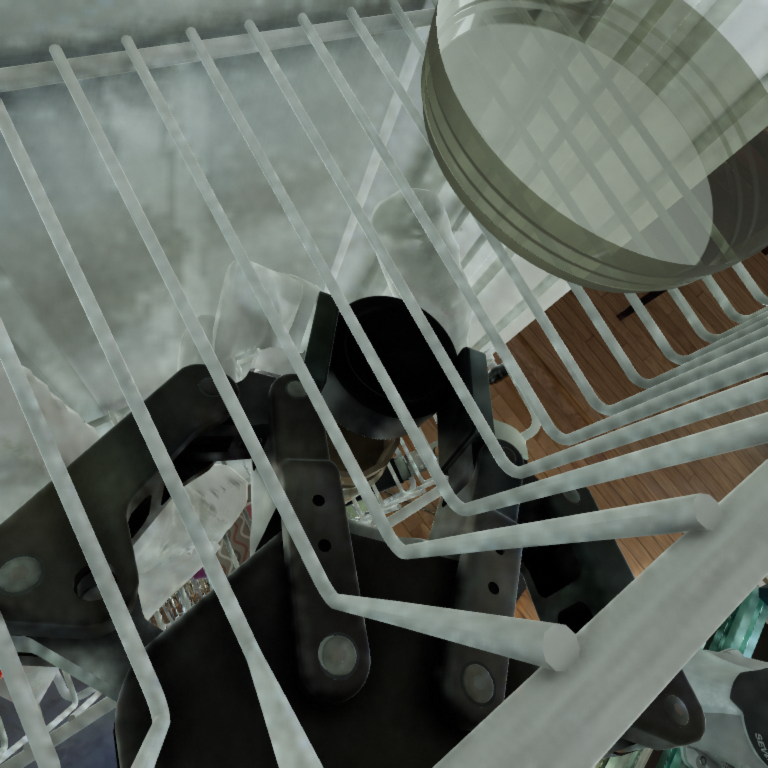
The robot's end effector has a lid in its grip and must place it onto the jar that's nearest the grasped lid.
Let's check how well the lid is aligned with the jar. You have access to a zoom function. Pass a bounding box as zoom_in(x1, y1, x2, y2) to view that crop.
zoom_in(230, 300, 470, 540)
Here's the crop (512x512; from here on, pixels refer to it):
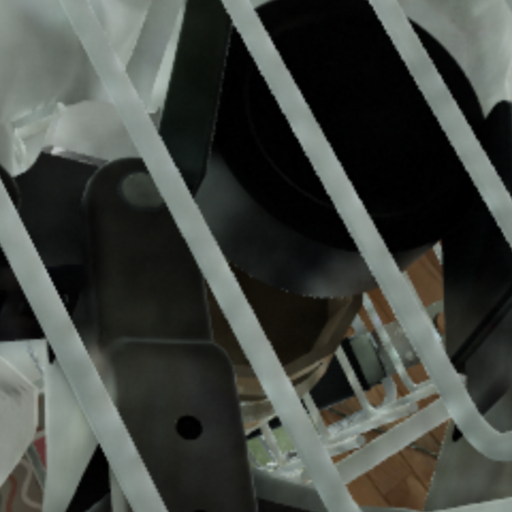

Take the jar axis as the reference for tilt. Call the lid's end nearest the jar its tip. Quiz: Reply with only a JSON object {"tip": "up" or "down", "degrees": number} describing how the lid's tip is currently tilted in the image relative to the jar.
{"tip": "down", "degrees": 6}

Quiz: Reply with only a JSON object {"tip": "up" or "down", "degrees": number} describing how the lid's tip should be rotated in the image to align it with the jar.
{"tip": "up", "degrees": 6}

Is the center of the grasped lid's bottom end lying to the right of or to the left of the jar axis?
Right

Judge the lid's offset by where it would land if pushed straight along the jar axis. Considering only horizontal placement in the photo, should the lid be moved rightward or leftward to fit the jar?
It should be moved leftward.

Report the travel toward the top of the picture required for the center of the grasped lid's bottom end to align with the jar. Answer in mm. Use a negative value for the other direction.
-11.3

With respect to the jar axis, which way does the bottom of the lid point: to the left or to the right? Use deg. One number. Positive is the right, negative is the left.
-5
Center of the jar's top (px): [256, 266]
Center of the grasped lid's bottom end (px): [310, 168]
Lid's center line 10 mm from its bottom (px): [333, 139]
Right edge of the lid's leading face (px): [436, 187]
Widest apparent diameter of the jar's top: 227 px
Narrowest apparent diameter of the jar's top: 211 px
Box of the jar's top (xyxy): [143, 162, 363, 378]
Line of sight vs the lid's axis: 34 degrees
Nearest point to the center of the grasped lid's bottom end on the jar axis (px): [281, 233]
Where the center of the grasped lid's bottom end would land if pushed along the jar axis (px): [283, 206]
